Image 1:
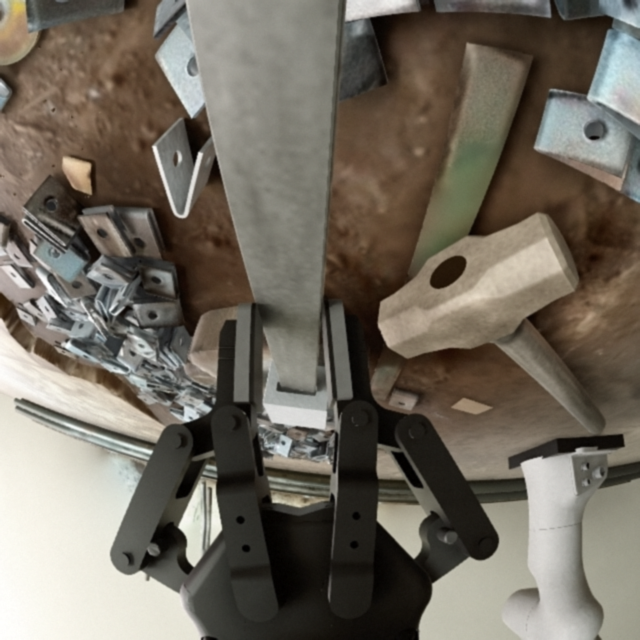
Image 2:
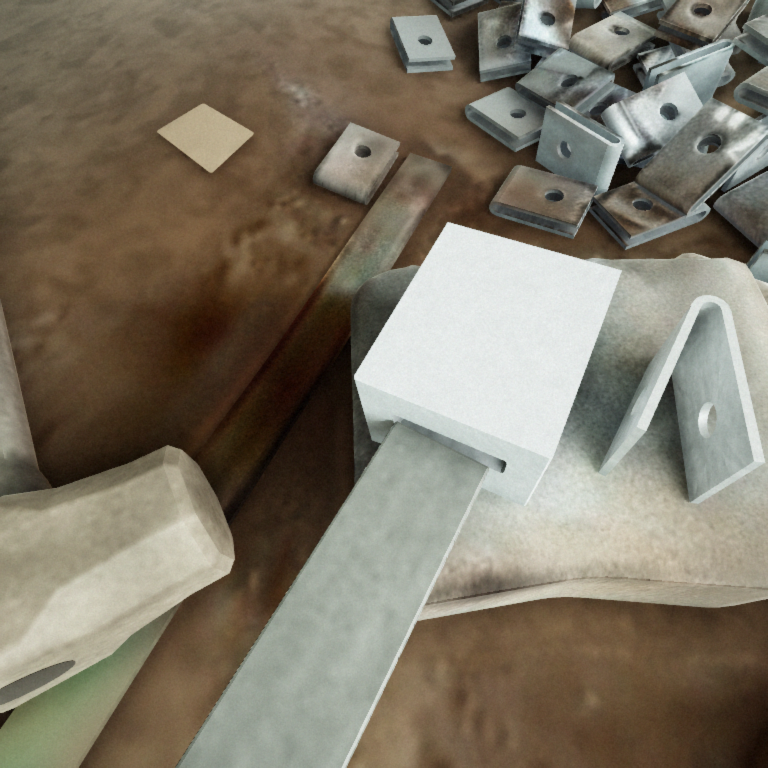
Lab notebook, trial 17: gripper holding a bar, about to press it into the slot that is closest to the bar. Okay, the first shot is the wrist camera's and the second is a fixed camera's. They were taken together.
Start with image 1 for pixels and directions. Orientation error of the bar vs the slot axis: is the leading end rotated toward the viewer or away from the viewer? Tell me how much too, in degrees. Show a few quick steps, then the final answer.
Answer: If it were straight, the bar would be seen about 21° from end-on
It's seen about 14° from end-on
Its tail end leans 21 - 14 = 7° toward the viewer, so its leading end points away from the viewer
=> 7° away

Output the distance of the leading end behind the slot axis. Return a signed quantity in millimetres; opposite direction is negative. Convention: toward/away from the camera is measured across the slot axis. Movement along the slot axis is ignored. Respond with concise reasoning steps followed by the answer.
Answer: Image 1: leading end at [298, 387], slot at [296, 388]
Image 2: leading end at [441, 446], slot at [447, 443]
Let g be the gap along the axis, d the offset away from image 1's camera, and s the offset to the right in image 1
s ≈ 1.5 mm
In image 1 it looks 0.9 mm out along the axis: 0.35 g + 0.94 d - 0.01 s = 0.9
In image 2 it looks 1.2 mm out along the axis: 0.93 g + 0.33 d + 0.15 s = 1.2
Solving: g = 0.8 mm, d = 0.7 mm
=> 0.7

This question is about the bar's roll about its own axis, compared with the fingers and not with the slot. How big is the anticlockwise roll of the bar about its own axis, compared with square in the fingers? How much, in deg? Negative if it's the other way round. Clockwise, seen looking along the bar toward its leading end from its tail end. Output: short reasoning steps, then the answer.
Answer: Across its leading end, its midline runs from [281, 383] to [315, 390]
Square in the fingers, that would run from [280, 387] to [315, 386]
So it's rolled about 14° clockwise
=> -14

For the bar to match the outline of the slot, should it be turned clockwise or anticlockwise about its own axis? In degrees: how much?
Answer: 4° anticlockwise

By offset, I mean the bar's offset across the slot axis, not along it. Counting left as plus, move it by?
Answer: 1.5 mm
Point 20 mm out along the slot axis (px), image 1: [294, 377]
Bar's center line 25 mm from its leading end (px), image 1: [297, 377]
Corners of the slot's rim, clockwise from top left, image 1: [277, 381], [317, 385], [315, 396], [275, 391]
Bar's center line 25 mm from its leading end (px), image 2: [389, 538]
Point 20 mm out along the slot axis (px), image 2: [410, 521]
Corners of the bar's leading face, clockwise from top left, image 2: [395, 419], [491, 466], [487, 473], [395, 427]
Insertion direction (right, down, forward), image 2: [0.45, -0.79, 0.41]
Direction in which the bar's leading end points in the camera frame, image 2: [0.49, -0.72, 0.49]
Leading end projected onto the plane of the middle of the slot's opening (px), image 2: [442, 443]
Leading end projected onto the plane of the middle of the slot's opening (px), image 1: [298, 387]

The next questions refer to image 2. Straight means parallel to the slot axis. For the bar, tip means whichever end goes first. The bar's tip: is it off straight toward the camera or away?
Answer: Away, by 6°.
